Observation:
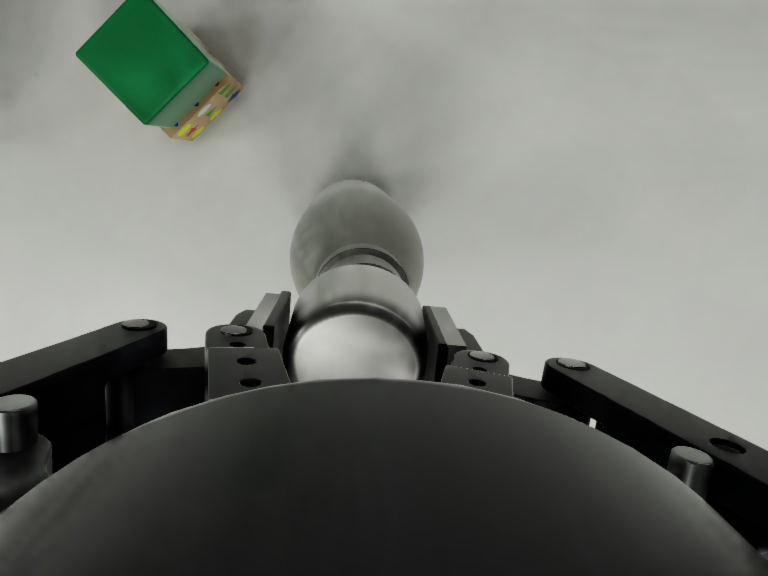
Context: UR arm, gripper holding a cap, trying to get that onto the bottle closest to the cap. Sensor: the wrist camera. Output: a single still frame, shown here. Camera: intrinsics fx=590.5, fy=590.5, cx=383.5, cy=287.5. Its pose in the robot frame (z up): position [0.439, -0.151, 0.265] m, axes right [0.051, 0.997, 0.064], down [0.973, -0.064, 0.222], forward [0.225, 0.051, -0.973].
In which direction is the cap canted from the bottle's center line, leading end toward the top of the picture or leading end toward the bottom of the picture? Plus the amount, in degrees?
10° up
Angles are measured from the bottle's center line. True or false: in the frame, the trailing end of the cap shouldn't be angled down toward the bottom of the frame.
True
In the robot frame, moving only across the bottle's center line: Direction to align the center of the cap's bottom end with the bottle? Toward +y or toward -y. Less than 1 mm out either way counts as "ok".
+y
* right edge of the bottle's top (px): (410, 307)
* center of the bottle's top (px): (363, 308)
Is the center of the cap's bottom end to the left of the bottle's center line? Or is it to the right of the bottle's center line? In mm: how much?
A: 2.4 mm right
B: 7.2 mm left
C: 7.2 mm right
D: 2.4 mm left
D
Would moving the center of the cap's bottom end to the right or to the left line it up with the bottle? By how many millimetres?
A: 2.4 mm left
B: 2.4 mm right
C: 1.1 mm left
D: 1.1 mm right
B
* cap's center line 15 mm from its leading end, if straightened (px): (359, 338)
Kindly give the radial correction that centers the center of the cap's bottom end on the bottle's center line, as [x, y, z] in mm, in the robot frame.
[2.3, 2.3, 0.0]
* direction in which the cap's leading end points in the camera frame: [-0.02, -0.39, 0.92]
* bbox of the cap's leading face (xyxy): [293, 262, 423, 379]
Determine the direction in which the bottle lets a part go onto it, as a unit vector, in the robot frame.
[0.00, 0.00, -1.00]
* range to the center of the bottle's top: 20.3 cm
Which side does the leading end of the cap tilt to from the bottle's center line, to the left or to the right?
right
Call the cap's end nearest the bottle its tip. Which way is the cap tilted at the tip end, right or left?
Right
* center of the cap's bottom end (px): (358, 323)
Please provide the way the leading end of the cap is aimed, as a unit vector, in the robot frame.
[-0.18, 0.06, -0.98]
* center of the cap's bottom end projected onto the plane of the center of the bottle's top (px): (356, 302)
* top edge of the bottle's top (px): (363, 262)
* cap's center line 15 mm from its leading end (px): (357, 347)
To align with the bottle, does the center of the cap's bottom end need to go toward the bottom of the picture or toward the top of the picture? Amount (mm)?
2.2 mm down
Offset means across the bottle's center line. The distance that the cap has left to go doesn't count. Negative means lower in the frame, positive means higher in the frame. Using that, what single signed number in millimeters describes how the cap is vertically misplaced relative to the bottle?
+2.2 mm
